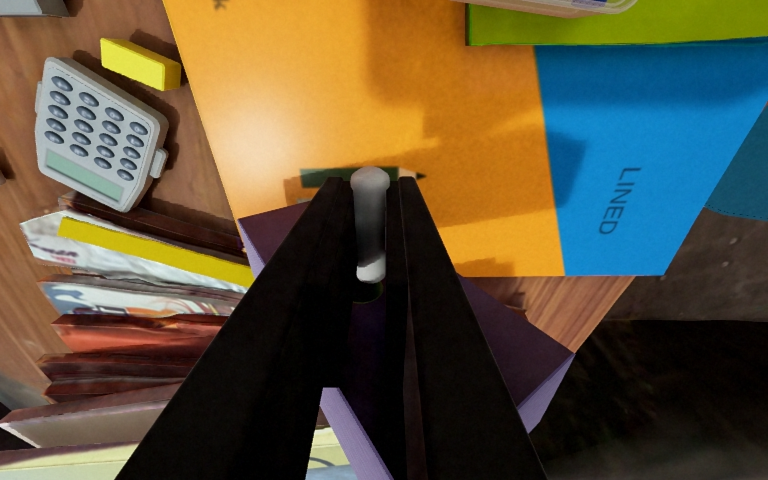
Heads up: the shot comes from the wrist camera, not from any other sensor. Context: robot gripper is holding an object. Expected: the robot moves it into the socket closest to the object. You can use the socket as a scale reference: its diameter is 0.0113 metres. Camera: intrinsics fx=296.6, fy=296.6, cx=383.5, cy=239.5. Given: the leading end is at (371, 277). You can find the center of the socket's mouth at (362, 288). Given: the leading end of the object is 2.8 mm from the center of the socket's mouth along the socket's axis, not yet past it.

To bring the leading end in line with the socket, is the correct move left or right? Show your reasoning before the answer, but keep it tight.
Leading end at (371, 277), socket at (362, 288)
Gap along the axis ≈ 2.8 mm
Pushed straight in, it lands at (371, 284)
Its miss has a component of 9.4 px right
Scale that way ≈ 3.44 px/mm
Offset = 9.4 / 3.44 = 2.7 mm
Final answer: Left
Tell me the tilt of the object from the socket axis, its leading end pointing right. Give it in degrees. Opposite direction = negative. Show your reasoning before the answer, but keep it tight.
Leading end at (371, 277)
30 mm back along its center line: (370, 178)
If it were straight, that would be at (368, 177)
The difference has a component of 1.6 px right
At about 4.28 px/mm, that's 1.6 / 4.28 = 0.4 mm
Its back end leans asin(0.4 / 30) = 1° that way, so its leading end points left
Final answer: -1
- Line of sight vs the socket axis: 49 degrees
